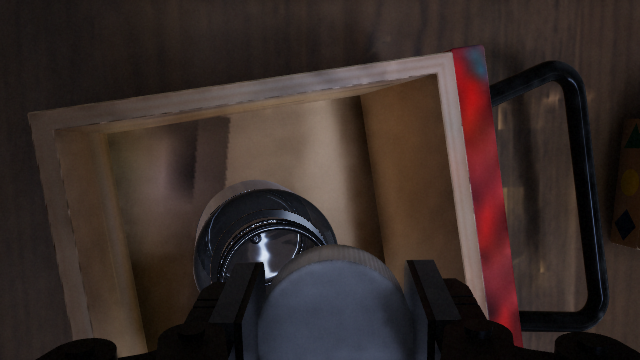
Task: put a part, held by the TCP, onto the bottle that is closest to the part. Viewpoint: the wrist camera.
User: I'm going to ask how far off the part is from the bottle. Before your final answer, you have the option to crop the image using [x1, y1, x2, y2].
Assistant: [170, 50, 480, 360]
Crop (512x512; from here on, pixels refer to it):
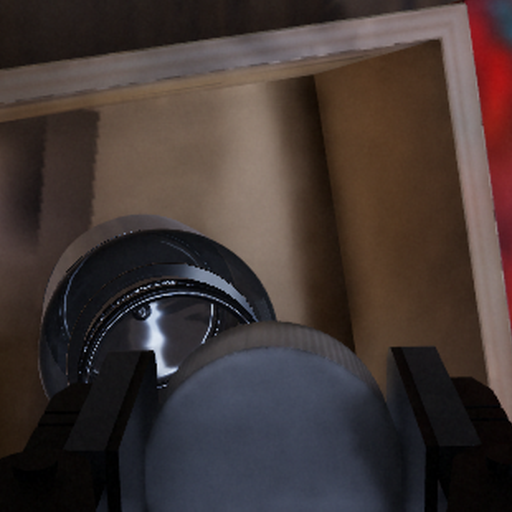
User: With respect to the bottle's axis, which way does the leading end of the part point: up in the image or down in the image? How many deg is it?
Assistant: Up, 1.4°
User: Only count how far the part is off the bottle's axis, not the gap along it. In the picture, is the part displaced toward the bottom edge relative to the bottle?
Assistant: Yes
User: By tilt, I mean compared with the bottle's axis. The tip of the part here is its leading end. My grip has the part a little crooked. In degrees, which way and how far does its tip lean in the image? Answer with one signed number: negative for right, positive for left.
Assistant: -11.8°
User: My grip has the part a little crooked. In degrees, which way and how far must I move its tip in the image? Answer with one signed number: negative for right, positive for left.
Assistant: 11.8°
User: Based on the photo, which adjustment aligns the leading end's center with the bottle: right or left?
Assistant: Left
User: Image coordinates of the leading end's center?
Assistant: (272, 436)
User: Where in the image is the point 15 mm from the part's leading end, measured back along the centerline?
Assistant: (272, 468)
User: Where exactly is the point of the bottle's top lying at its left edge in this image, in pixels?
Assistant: (78, 388)
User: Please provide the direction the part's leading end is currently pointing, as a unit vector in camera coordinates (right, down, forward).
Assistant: [0.02, -0.09, 1.00]
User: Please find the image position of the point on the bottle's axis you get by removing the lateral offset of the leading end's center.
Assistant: (188, 401)
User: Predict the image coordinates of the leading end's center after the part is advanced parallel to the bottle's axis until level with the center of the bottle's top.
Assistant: (257, 416)
